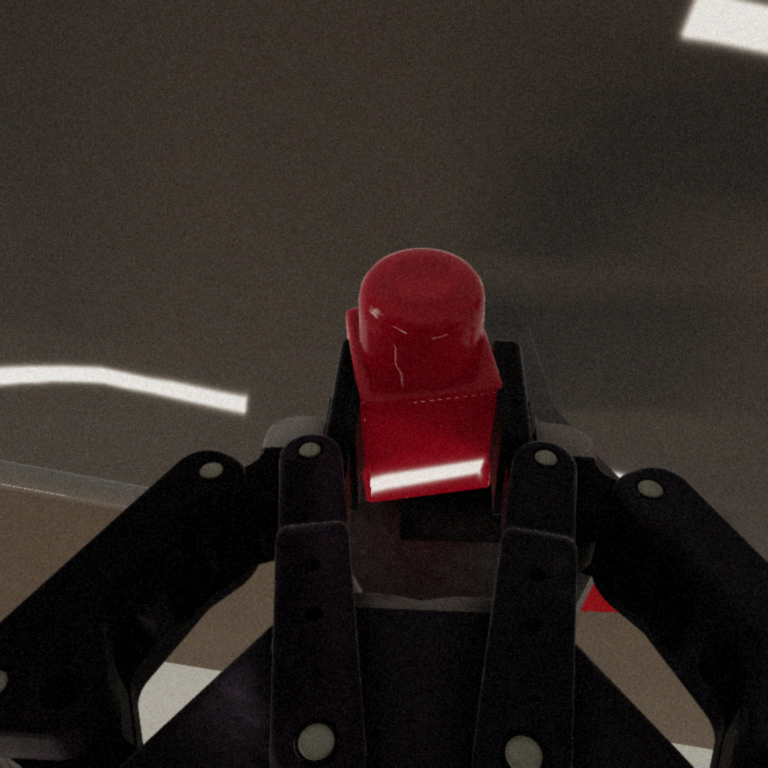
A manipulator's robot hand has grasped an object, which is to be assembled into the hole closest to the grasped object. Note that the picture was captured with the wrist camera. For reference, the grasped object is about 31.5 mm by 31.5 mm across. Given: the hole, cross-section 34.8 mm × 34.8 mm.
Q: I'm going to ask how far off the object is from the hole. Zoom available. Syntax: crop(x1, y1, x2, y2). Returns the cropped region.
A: crop(190, 140, 660, 610)
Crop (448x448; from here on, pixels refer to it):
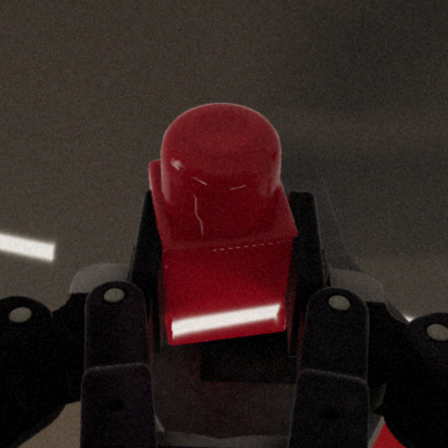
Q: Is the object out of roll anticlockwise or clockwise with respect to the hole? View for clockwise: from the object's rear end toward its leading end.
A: anticlockwise
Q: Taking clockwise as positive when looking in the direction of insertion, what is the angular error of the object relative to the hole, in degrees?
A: -11°
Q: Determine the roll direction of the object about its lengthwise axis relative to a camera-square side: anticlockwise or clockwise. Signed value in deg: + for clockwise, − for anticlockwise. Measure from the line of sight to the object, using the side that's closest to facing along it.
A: -10
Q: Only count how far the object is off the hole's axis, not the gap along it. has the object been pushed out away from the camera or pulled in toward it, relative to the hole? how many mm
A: pushed out away from the camera, 1.4 mm
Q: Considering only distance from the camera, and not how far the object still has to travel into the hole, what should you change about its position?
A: Move it closer to the camera
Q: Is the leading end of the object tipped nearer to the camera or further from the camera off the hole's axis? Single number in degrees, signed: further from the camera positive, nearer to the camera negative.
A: 0
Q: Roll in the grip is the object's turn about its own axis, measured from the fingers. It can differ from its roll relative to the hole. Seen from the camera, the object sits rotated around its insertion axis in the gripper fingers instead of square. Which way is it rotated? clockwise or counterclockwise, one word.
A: counterclockwise
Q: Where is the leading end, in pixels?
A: [218, 291]
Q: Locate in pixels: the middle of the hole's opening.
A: [262, 329]
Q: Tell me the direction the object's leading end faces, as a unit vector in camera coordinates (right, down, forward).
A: [0.02, 0.67, 0.74]
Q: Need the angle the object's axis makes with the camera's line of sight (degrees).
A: 37 degrees
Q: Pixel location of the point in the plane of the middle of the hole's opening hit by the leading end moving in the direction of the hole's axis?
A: [217, 321]
